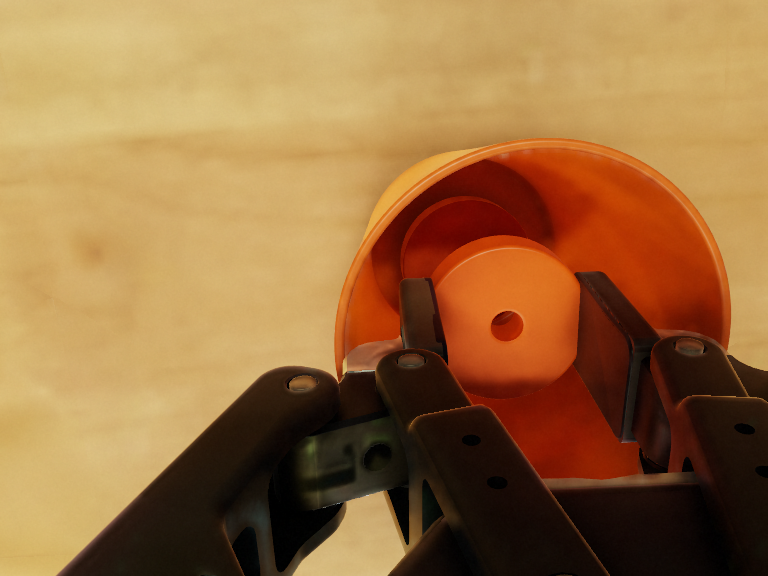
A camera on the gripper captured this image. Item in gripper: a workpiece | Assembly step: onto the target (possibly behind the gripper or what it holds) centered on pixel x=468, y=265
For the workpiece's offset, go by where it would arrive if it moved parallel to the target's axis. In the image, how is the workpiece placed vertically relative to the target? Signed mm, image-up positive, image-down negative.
-1.7 mm
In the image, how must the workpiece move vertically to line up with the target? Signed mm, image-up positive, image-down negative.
+1.7 mm
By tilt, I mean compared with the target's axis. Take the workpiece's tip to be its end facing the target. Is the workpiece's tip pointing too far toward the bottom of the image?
No
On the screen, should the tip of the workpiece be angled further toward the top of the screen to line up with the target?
No
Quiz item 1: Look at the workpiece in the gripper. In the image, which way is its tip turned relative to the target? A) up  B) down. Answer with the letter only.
A
